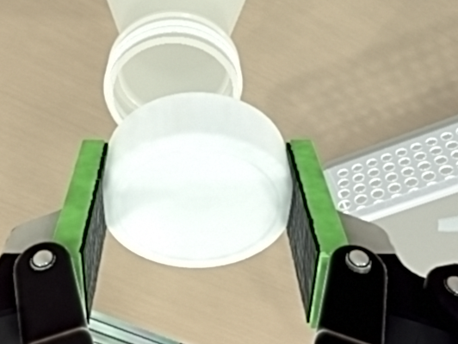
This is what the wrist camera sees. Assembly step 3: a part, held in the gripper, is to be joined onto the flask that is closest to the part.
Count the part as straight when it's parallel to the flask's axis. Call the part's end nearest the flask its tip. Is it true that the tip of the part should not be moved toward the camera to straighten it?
Yes
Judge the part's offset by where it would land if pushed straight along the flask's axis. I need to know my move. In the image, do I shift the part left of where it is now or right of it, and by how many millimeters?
Left of it, 6.9 mm
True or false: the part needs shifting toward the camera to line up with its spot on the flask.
True
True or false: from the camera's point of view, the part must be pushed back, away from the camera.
False
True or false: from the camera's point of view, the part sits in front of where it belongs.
False
